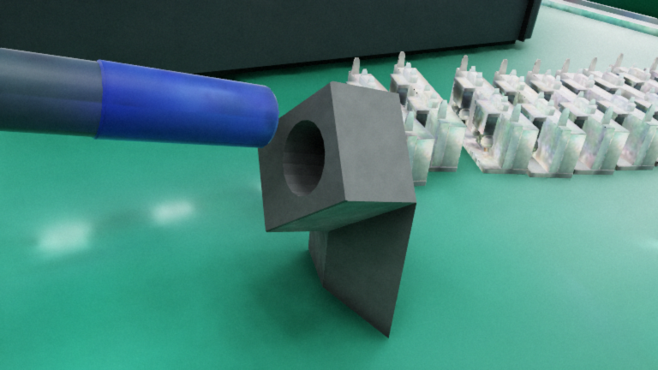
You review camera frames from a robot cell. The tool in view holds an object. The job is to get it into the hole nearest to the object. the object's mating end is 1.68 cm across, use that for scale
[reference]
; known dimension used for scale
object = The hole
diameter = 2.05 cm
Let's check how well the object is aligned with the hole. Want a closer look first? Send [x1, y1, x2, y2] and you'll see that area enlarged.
[0, 0, 360, 360]
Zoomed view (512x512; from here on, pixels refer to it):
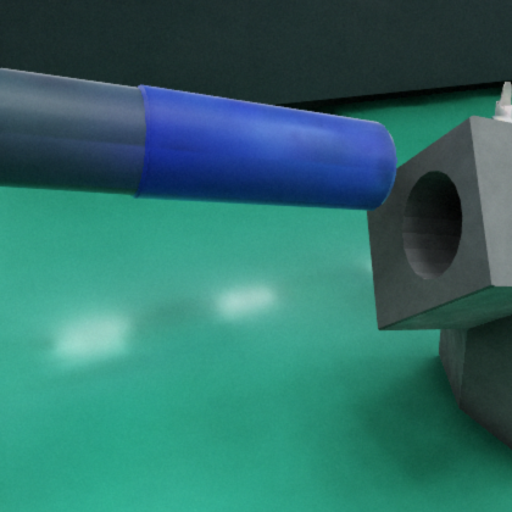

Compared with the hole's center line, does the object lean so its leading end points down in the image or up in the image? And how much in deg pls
Up, 1°

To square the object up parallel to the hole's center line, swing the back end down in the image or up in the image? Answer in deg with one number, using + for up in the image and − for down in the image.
1

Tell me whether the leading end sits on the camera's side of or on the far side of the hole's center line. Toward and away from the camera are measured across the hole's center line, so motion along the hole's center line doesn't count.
Far side

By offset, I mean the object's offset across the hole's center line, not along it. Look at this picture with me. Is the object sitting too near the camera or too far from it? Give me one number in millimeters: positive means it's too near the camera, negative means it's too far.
-5.7 mm

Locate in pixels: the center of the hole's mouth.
(430, 225)

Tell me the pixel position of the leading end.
(377, 167)

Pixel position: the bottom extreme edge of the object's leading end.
(374, 211)

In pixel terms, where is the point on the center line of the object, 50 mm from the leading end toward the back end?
(79, 136)

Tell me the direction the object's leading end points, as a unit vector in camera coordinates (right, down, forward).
[0.82, 0.02, 0.58]

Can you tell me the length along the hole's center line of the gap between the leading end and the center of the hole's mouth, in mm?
9.4 mm

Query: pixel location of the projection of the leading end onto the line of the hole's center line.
(387, 221)

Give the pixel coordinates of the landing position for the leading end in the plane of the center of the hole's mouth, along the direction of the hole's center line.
(419, 172)

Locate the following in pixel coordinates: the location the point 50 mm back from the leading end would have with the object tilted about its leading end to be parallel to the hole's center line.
(80, 129)
